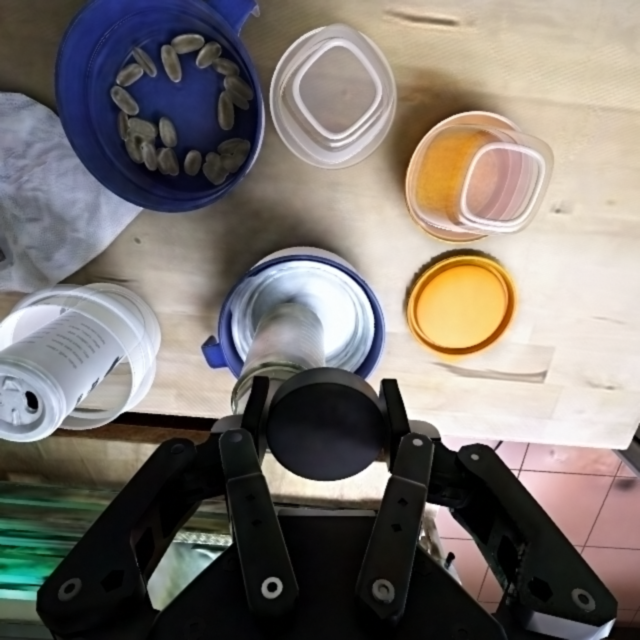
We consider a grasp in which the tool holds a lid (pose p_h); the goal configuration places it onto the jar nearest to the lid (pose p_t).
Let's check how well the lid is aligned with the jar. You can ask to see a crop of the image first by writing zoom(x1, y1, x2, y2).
zoom(170, 270, 470, 570)
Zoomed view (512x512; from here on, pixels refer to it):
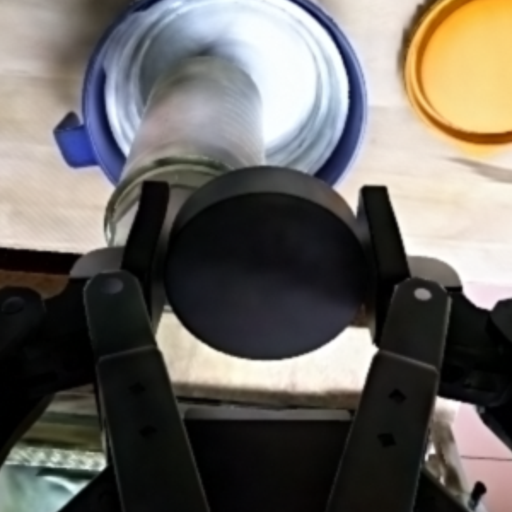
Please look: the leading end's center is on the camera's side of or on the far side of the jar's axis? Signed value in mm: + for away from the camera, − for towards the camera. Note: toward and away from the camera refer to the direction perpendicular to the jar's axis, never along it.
-13
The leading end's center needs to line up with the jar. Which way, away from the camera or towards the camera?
away
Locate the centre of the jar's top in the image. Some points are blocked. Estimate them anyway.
[184, 251]
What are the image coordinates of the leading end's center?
[265, 251]
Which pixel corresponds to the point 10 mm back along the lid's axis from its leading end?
[265, 275]
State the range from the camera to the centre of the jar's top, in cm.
20.7 cm
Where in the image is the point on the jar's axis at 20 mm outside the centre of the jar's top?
[177, 296]
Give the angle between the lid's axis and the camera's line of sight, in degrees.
35 degrees
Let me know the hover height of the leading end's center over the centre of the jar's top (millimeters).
17 mm
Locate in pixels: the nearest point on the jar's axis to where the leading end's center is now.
[178, 288]
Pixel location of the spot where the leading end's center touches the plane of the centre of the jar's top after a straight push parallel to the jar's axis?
[264, 216]
